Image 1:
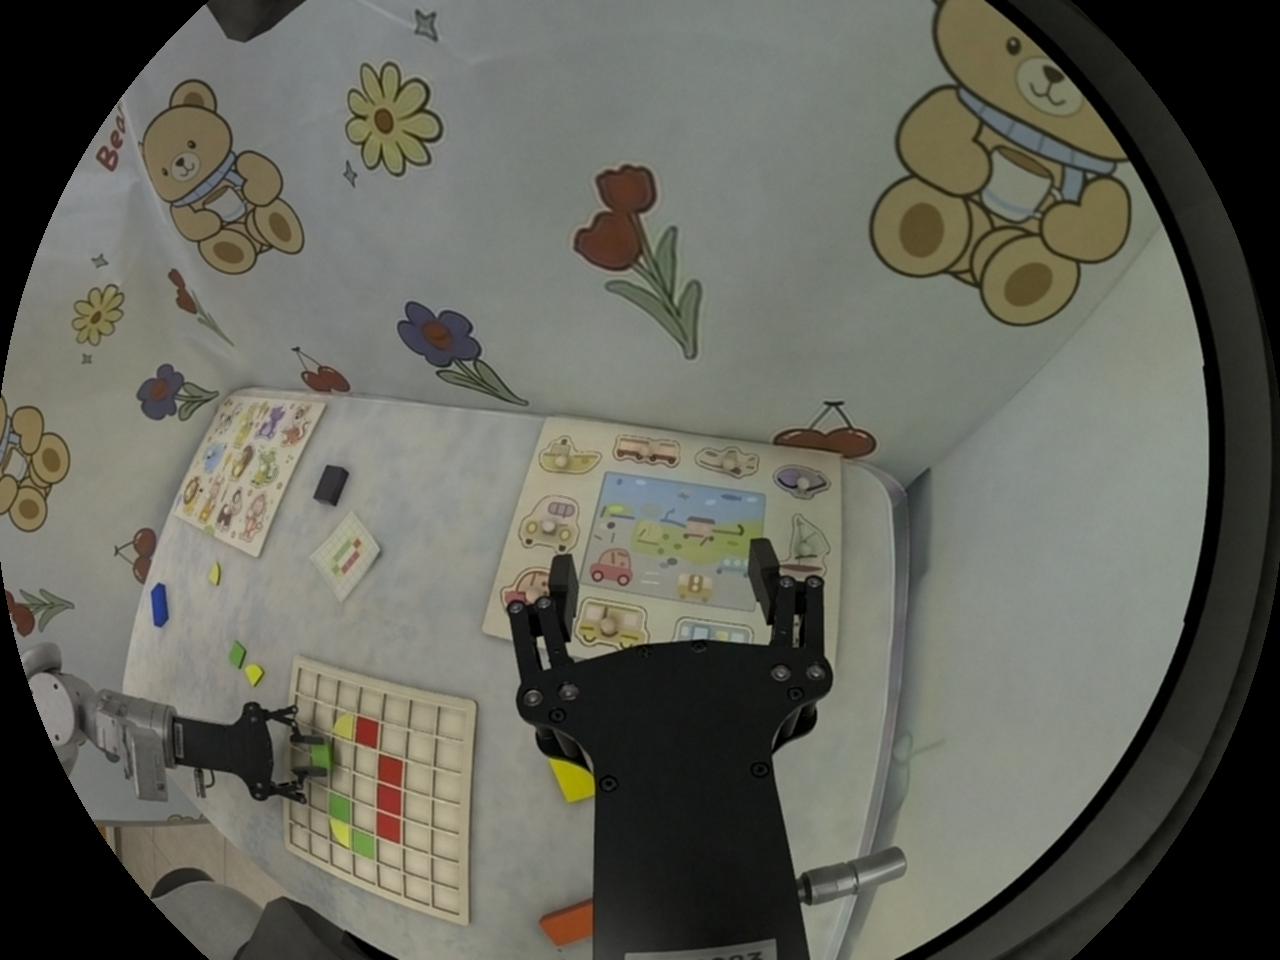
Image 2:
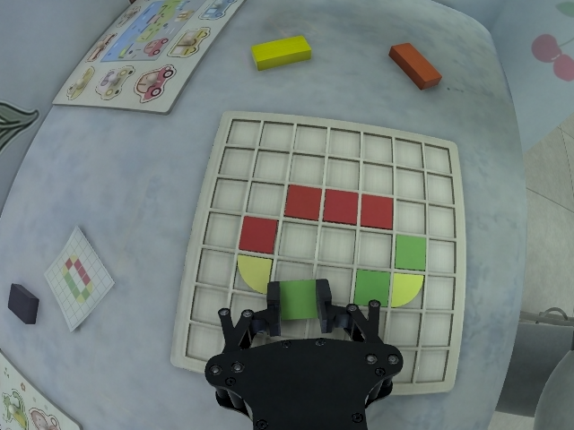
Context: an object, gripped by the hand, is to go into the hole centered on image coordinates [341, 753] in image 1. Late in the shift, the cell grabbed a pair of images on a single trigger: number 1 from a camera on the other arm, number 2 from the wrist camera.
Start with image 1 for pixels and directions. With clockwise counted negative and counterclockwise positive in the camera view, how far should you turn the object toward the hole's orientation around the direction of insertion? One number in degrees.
-11°

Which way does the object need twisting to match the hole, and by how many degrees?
Clockwise, 11°

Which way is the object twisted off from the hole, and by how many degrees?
Counterclockwise, 11°

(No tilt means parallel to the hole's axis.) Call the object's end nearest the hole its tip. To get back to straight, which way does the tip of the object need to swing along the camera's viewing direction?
Away from the camera

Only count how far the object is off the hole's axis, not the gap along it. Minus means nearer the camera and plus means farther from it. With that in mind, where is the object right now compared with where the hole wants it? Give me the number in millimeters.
+14.3 mm
